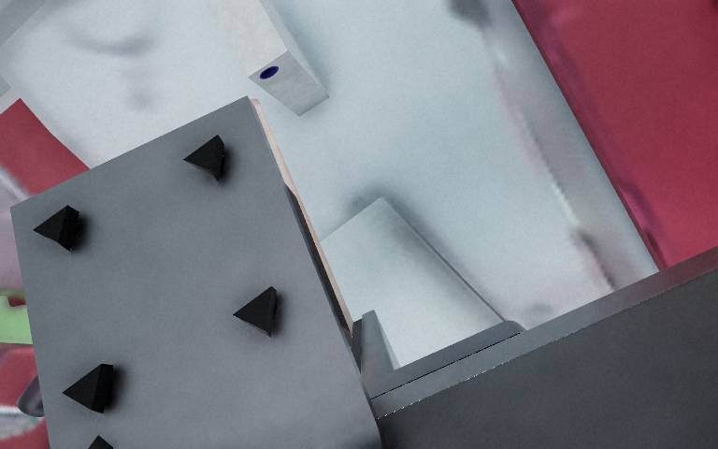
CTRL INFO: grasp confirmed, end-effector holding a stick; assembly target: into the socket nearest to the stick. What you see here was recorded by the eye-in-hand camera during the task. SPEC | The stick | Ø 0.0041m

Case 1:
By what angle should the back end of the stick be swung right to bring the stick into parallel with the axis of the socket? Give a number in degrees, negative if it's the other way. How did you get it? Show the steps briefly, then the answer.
Leading end at (251, 101)
20 mm back along its center line: (275, 157)
If it were straight, that would be at (282, 156)
The difference has a component of 6.3 px left
At about 3.28 px/mm, that's 6.3 / 3.28 = 1.9 mm
Its back end leans asin(1.9 / 20) = 5° that way, so its leading end points right
Answer: +5

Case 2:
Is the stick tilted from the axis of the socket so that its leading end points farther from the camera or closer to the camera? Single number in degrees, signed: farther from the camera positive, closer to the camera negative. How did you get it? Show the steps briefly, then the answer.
Leading end at (251, 101)
20 mm back along its center line: (275, 157)
If it were straight, that would be at (282, 156)
The difference has a component of 2.0 px closer to the camera
At about 0.95 px/mm, that's 2.0 / 0.95 = 2.1 mm
Its back end leans asin(2.1 / 20) = 6° that way, so its leading end points farther from the camera
Answer: +6

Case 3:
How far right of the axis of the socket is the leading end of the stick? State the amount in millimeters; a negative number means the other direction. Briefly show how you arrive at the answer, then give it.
Leading end at (251, 101), socket at (269, 72)
Gap along the axis ≈ 5.1 mm
Pushed straight in, it lands at (244, 87)
Its miss has a component of 29.1 px left
Scale that way ≈ 3.21 px/mm
Offset = 29.1 / 3.21 = 9.1 mm
Answer: -9.1

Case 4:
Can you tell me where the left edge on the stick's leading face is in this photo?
(245, 104)

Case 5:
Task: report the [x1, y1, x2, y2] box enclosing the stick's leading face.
[245, 97, 258, 105]

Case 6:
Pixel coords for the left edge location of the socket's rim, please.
(261, 77)

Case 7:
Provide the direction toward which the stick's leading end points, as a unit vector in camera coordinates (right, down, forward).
[-0.40, -0.89, 0.21]

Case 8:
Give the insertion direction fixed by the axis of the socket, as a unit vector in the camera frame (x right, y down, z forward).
[-0.49, -0.86, 0.10]
